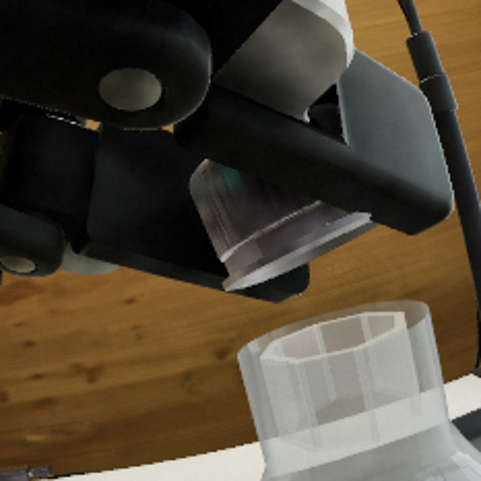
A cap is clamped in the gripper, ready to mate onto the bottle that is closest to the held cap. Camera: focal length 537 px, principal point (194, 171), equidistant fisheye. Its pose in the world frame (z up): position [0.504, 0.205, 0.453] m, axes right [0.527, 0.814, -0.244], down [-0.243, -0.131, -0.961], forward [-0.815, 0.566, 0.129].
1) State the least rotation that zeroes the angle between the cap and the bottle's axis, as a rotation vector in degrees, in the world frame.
[-2, 13, 0]
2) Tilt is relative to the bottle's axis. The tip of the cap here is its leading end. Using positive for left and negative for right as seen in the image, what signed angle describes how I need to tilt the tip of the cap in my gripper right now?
11°
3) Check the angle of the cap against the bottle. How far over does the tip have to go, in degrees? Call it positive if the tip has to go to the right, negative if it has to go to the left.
-11°
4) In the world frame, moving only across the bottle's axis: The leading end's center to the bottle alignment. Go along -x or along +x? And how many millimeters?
0 mm
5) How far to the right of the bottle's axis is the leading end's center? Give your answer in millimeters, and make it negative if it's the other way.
0
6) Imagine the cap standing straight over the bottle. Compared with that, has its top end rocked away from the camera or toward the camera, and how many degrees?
Away from the camera, 8 degrees.
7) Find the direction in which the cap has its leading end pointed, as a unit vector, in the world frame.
[0.23, 0.04, -0.97]
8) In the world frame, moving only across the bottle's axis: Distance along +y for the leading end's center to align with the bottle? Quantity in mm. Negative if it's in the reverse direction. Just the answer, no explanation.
0
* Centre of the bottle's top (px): (334, 334)
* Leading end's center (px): (317, 252)
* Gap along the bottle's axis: 12 mm
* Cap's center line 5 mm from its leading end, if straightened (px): (308, 217)
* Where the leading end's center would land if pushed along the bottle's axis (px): (337, 333)
